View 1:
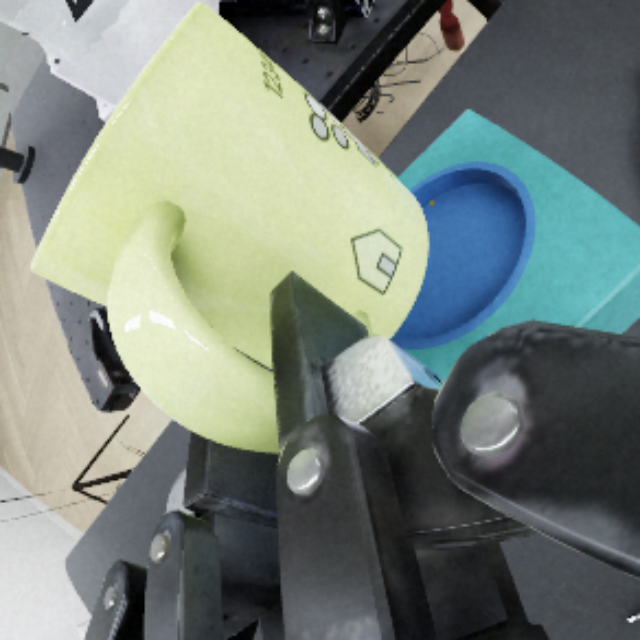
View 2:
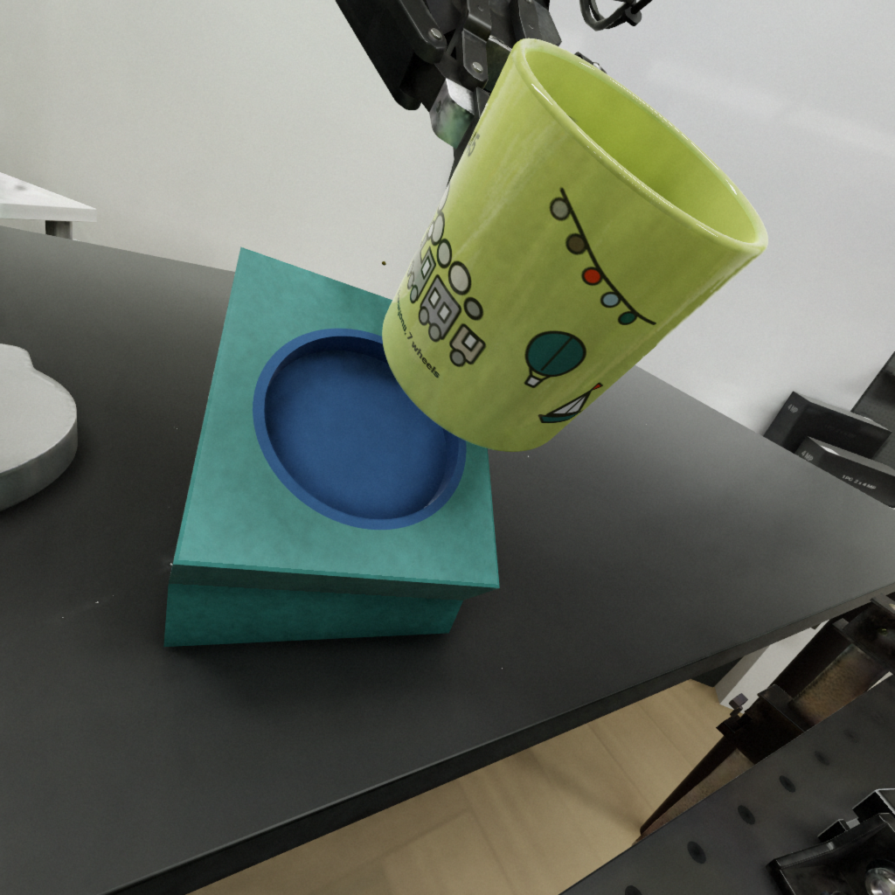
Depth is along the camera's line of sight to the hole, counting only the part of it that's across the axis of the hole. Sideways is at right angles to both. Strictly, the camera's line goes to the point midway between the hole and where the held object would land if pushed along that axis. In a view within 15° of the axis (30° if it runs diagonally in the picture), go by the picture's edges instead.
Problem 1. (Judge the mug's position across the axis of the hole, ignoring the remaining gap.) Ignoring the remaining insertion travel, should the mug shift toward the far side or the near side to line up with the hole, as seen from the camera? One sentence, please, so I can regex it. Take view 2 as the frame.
It should shift toward the near side.

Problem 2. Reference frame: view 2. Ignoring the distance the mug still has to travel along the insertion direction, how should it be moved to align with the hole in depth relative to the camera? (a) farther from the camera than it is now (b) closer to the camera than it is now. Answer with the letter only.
b

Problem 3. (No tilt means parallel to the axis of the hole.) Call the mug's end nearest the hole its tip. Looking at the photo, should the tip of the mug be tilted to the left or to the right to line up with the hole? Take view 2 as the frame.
To the left.

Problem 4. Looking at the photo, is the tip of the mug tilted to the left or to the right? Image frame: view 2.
To the right.

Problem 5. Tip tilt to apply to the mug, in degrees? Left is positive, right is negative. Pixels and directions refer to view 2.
+6°

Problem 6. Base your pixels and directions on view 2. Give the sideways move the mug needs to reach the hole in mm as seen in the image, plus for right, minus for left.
-17.7 mm

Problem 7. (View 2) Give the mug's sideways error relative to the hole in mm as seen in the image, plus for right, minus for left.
+17.7 mm

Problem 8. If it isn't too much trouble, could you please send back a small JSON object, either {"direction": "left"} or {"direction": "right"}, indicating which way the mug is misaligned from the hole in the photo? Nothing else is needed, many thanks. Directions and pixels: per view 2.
{"direction": "right"}

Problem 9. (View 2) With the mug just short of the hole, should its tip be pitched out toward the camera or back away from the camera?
Back away from the camera

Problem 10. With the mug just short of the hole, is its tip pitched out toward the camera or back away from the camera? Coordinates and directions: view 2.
Out toward the camera

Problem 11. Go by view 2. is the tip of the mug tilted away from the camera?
no
